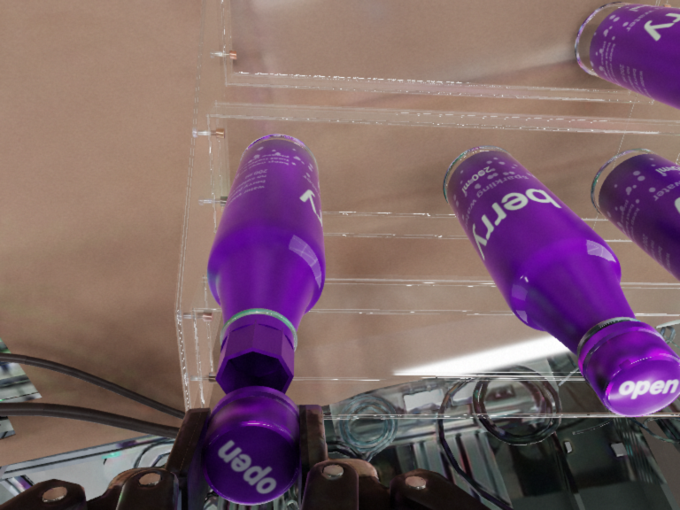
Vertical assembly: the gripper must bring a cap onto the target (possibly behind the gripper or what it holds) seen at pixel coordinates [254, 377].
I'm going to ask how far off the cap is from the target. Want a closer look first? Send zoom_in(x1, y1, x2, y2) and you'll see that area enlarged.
zoom_in(160, 260, 410, 510)
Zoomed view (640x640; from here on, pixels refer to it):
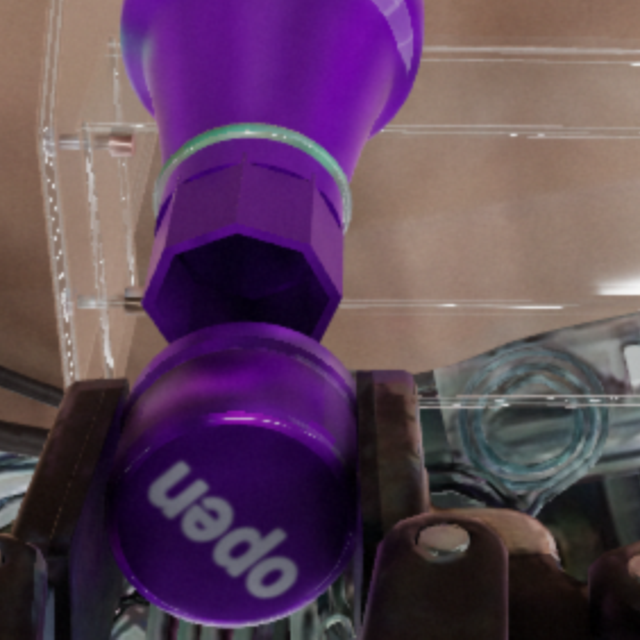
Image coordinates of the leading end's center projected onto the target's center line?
(236, 356)
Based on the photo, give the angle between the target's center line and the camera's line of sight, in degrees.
43
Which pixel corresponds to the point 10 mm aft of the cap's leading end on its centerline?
(238, 482)
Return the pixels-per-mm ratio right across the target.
8.3
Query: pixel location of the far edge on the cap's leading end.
(232, 537)
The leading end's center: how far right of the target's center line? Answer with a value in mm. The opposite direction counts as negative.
2.0
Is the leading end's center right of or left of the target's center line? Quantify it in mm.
2.0 mm right
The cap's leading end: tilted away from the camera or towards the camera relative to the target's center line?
away
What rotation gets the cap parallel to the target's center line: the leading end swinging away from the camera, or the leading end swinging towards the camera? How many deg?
15° towards
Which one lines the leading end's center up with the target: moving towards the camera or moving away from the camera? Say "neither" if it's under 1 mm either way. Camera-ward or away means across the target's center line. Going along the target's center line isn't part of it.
towards
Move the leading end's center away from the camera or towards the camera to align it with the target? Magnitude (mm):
12.1 mm towards
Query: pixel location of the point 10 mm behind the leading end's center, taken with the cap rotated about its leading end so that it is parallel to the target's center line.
(238, 500)
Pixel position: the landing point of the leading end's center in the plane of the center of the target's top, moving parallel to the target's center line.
(251, 375)
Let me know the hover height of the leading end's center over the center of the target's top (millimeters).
9.1
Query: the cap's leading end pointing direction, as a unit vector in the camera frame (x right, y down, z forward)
[-0.08, -0.25, 0.96]
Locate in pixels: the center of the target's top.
(242, 301)
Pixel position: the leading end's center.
(245, 431)
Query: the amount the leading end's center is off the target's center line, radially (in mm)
12.3
